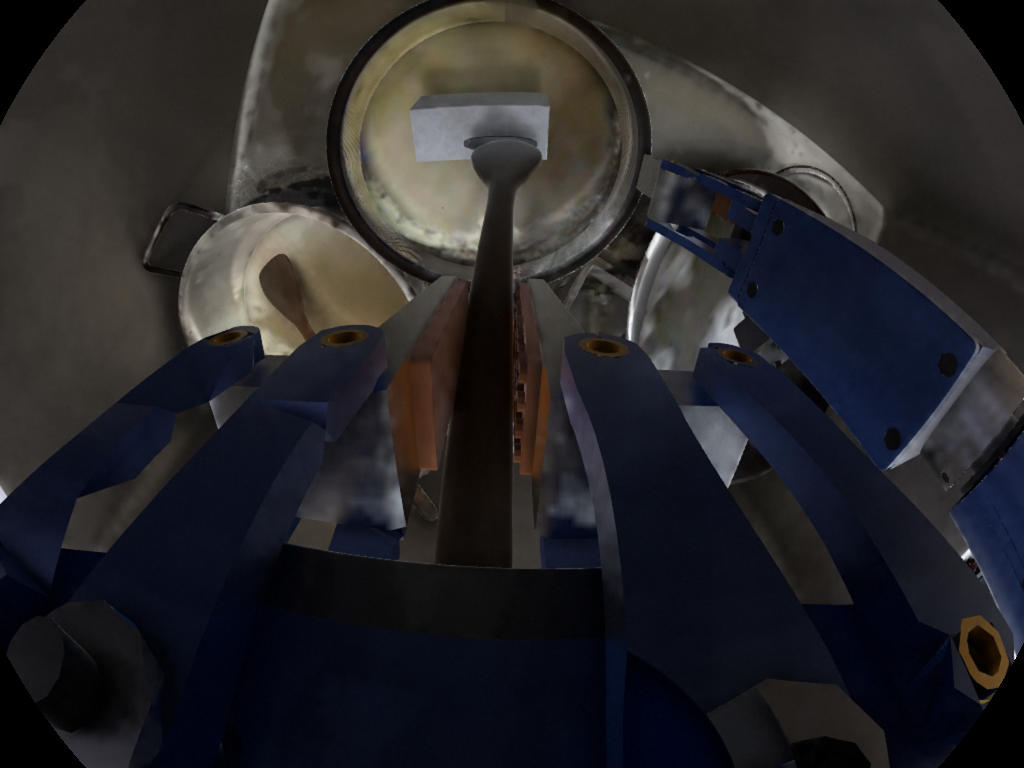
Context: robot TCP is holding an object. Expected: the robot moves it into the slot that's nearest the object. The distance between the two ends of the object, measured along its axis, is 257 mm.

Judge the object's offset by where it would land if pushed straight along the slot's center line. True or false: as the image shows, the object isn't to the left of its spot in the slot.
True

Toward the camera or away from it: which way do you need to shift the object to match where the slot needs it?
Away

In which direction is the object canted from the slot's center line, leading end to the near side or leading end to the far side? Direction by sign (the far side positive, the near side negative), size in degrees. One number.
+5

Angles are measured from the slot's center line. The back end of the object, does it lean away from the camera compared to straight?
No

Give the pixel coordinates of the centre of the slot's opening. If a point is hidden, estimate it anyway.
(500,143)

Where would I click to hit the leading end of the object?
(508,142)

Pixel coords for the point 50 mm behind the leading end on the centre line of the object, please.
(505,169)

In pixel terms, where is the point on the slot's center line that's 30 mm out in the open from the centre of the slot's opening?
(497,162)

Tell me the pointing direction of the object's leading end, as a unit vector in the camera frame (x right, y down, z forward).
[0.02, -0.78, 0.63]

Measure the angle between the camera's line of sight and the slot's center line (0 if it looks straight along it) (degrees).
21 degrees

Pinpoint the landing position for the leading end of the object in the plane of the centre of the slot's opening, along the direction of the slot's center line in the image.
(508,142)
